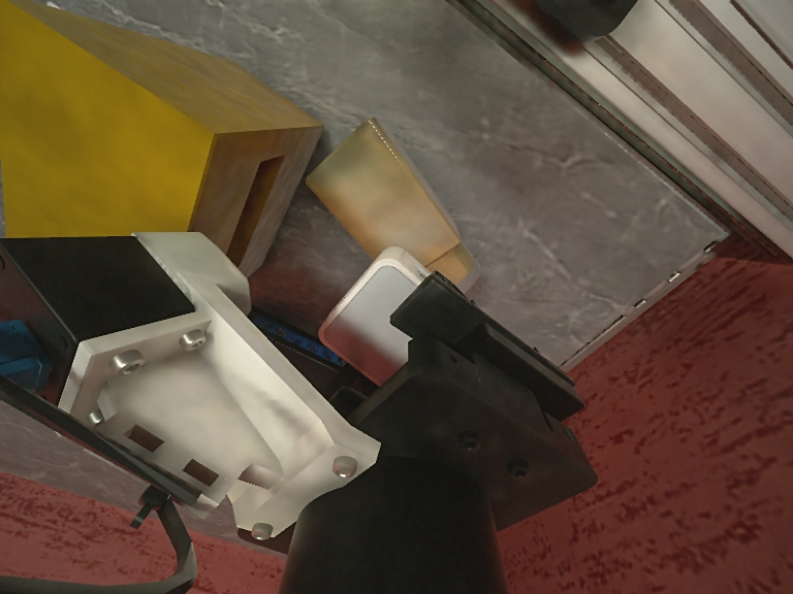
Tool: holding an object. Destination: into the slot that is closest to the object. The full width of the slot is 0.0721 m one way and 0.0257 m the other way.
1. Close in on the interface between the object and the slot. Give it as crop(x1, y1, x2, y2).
crop(150, 80, 490, 420)
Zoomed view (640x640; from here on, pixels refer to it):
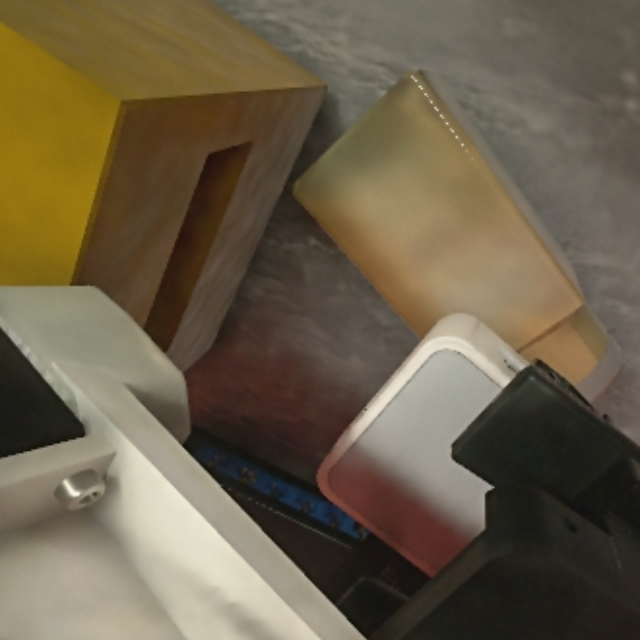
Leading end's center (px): (378, 393)
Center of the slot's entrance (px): (185, 268)
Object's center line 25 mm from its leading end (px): (442, 445)
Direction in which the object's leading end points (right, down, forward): [-0.76, -0.62, -0.18]
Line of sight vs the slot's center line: 74.2°
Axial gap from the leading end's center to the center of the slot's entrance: 61.4 mm
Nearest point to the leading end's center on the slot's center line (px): (384, 387)
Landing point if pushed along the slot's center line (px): (184, 279)

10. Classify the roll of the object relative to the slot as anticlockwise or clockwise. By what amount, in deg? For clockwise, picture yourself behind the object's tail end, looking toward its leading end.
Clockwise, 1.5°

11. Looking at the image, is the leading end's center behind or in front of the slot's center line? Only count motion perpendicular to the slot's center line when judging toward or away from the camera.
Behind

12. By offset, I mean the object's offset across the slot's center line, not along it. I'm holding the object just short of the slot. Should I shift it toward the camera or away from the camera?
I should shift it toward the camera.

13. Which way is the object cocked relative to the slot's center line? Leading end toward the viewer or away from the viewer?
Away

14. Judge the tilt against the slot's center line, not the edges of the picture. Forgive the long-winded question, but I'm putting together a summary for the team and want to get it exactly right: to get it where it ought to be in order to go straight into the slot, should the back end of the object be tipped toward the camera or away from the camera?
Away

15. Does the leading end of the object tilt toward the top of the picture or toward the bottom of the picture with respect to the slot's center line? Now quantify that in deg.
Up, 8.1°

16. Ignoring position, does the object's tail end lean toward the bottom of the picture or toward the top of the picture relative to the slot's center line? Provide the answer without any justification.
Down
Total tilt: 8.5°
